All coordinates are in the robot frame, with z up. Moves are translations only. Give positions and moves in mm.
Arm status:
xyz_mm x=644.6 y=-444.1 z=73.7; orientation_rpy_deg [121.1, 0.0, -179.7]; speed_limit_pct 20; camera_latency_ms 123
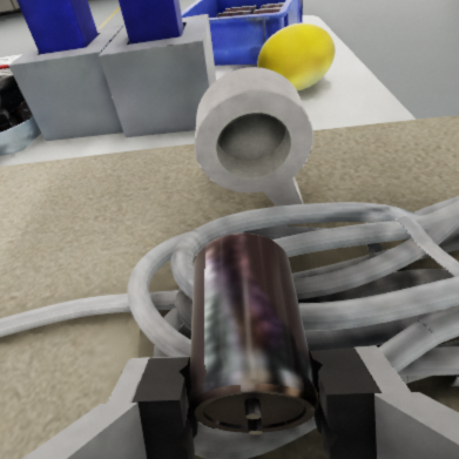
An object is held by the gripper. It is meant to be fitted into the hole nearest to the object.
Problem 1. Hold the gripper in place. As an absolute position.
x=644.6 y=-444.1 z=73.7
